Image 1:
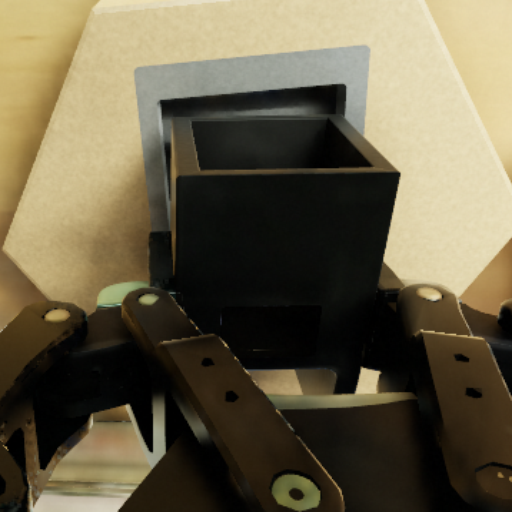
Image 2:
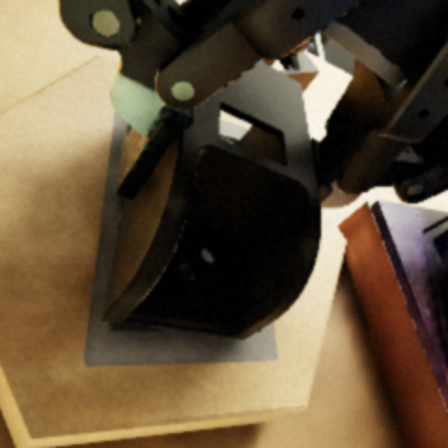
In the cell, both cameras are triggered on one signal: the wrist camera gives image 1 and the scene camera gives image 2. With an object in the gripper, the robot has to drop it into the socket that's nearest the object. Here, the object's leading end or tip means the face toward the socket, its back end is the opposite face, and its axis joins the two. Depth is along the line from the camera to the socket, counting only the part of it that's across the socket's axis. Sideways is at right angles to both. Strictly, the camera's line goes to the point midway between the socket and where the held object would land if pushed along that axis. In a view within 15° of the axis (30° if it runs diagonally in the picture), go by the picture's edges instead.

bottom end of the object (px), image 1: [246, 251]
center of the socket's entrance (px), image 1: [253, 235]
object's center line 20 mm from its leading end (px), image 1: [257, 287]
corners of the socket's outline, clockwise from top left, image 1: [156, 99], [346, 83], [331, 346], [181, 352]
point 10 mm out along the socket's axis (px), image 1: [256, 252]
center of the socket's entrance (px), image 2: [191, 211]
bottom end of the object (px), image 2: [189, 214]
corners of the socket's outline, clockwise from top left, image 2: [129, 106], [240, 140], [262, 333], [108, 330]
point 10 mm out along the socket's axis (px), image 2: [202, 197]
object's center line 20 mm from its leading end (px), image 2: [217, 184]
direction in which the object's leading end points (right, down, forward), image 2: [-0.60, 0.52, 0.61]
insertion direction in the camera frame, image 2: [-0.54, 0.53, 0.65]
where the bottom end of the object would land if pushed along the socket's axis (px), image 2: [185, 218]
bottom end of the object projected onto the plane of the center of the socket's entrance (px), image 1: [246, 246]
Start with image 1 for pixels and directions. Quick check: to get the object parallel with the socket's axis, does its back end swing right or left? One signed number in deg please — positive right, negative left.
-4
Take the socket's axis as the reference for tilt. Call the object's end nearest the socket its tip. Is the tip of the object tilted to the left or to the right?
The tip is tilted to the left.
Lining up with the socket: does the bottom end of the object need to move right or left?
right
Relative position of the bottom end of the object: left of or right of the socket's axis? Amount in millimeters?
2.5 mm left
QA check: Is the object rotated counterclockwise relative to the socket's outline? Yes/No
No
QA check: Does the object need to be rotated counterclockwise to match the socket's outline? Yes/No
Yes
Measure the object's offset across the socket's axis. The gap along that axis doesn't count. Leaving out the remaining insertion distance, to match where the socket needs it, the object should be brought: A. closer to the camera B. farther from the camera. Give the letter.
A
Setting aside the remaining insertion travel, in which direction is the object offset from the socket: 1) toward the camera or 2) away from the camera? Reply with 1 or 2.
2
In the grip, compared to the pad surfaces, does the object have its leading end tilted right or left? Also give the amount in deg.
1° right
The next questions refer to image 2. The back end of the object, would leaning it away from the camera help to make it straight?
No
